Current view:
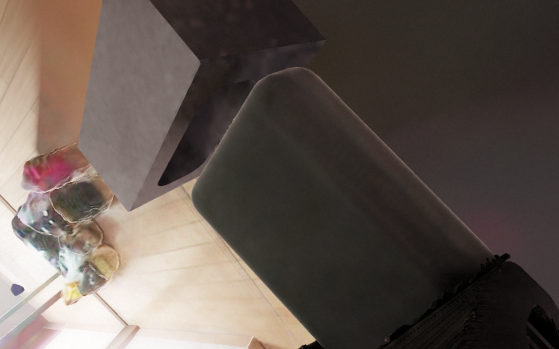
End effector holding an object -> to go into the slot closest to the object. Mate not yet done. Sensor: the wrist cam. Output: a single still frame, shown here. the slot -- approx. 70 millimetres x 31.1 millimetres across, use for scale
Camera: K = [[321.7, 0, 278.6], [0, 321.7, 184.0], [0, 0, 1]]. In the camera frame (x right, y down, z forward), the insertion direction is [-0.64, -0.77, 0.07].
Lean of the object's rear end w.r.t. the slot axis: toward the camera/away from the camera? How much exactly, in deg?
0.2° away

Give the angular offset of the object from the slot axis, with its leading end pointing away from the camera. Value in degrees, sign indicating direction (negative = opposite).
-0.2

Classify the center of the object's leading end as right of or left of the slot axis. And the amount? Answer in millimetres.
10 mm right

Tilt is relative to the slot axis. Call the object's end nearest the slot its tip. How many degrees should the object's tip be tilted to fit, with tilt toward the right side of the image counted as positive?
3.8°

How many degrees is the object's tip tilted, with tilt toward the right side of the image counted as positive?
-3.8°

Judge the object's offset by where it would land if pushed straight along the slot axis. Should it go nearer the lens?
No

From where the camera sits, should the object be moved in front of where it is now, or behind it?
behind

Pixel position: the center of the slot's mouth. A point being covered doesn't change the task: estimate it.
(203, 138)

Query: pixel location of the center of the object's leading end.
(233, 133)

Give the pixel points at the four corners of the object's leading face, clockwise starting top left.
(255, 73), (292, 62), (220, 170), (186, 190)

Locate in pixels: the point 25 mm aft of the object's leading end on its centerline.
(282, 185)

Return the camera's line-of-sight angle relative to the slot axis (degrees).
71.5

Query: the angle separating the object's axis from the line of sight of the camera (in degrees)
74.4

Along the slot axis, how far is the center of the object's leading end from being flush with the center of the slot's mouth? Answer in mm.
16 mm

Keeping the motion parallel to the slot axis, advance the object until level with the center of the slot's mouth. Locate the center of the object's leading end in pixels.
(205, 99)

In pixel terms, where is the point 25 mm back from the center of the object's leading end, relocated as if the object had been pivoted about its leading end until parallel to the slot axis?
(279, 189)
